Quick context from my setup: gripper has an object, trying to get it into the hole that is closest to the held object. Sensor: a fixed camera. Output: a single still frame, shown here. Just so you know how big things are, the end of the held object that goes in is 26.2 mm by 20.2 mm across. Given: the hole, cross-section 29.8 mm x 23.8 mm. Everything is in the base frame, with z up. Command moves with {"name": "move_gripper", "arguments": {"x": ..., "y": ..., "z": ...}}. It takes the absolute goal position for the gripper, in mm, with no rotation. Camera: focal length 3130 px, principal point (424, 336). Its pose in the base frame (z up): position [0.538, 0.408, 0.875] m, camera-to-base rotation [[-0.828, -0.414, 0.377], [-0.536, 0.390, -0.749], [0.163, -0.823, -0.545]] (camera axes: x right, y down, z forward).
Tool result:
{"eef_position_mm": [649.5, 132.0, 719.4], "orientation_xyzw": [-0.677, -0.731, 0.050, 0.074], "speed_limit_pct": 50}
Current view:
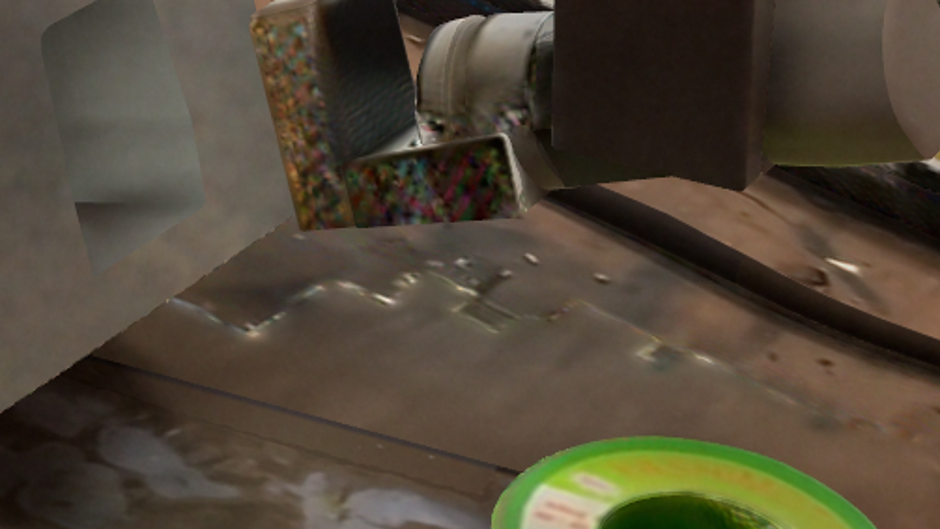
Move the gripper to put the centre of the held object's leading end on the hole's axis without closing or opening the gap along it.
{"name": "move_gripper", "arguments": {"x": 649.0, "y": 135.1, "z": 718.3}}

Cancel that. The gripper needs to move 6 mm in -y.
{"name": "move_gripper", "arguments": {"x": 649.5, "y": 126.0, "z": 719.4}}
